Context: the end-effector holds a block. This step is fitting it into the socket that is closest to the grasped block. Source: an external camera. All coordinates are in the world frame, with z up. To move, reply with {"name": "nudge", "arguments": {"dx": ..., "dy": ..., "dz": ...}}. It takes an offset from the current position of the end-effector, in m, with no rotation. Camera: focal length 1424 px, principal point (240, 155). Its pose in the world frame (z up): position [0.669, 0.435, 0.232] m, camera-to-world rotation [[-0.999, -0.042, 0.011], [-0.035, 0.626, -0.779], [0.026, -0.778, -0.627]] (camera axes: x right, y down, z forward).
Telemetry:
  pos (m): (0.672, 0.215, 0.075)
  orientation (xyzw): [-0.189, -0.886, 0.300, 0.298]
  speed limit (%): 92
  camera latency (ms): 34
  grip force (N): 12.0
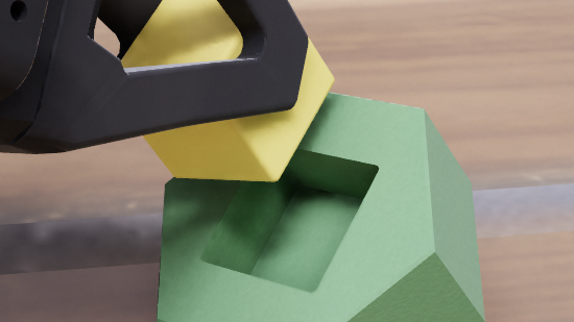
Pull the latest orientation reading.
[-0.189, -0.886, 0.300, 0.298]
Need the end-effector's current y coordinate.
0.215
